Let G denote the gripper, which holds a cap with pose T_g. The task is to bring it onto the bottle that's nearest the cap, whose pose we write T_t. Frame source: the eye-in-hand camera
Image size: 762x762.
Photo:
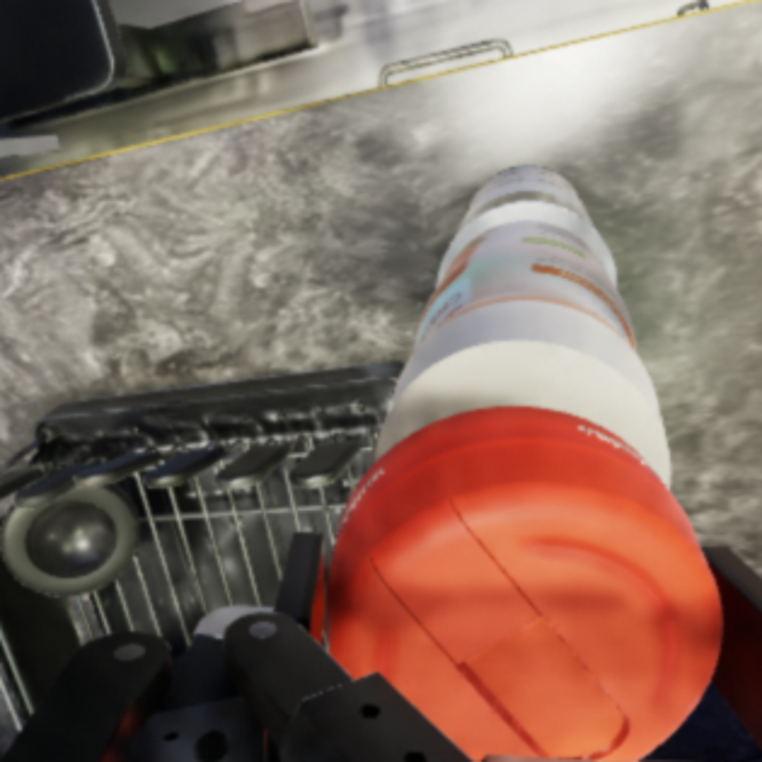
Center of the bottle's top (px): (514, 483)
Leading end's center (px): (499, 560)
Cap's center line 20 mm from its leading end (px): (515, 623)
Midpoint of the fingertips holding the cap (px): (496, 564)
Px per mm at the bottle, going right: 4.5
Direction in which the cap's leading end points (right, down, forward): [0.03, -0.41, 0.91]
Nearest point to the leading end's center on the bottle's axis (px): (513, 510)
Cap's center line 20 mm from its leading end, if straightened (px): (496, 618)
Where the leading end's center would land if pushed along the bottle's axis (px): (500, 530)

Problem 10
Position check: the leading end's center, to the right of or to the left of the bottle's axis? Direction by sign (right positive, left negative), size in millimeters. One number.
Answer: -2.7

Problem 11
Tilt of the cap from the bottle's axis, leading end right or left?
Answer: Left

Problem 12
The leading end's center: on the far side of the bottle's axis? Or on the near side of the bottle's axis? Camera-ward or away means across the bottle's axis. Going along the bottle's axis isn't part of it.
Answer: Far side

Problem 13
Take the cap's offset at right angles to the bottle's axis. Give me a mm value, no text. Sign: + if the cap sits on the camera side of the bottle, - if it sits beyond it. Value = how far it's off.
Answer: -12.8

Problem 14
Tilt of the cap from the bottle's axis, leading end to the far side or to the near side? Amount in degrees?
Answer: Near side, 3°

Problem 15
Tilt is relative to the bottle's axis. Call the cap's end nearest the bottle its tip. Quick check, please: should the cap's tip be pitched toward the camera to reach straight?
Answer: No
